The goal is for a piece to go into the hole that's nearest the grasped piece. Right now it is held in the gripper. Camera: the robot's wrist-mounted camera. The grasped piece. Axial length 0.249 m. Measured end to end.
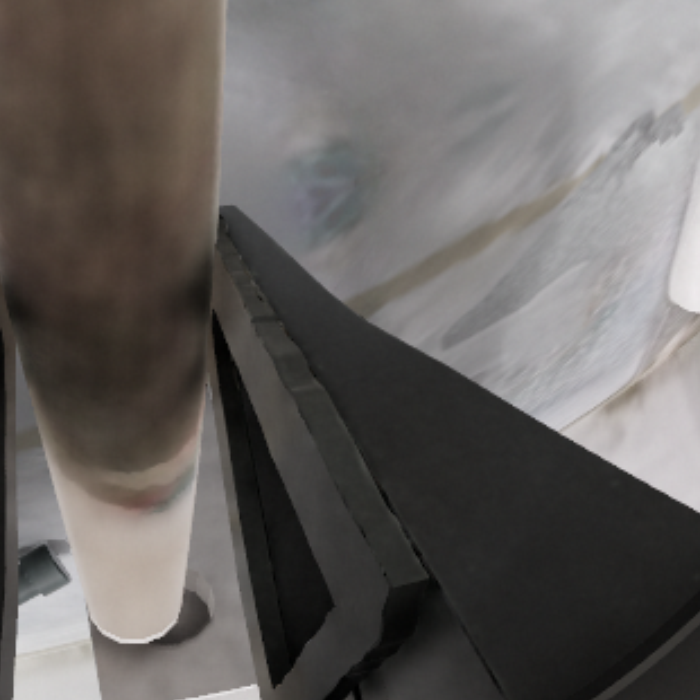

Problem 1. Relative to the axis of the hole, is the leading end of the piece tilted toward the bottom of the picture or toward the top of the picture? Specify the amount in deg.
0°
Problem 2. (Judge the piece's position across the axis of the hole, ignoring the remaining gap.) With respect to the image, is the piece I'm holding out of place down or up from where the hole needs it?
down
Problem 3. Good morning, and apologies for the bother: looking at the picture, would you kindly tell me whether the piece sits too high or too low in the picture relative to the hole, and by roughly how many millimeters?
Too low, by 1.2 mm
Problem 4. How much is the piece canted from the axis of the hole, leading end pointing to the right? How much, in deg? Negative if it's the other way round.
0
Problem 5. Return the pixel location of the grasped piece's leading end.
x=134, y=603
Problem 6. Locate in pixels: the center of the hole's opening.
x=166, y=604
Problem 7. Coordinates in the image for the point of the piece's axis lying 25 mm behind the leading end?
x=130, y=580
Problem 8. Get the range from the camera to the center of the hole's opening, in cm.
23.9 cm
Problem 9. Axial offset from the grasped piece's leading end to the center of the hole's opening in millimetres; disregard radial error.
Hard to tell from nearly end-on: probably 0 to 14 mm. A look from the side would settle it.
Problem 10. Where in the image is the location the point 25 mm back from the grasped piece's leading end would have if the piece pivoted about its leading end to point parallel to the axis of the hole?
x=130, y=580
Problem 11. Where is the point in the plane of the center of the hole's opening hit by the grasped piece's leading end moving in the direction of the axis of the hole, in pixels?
x=135, y=609
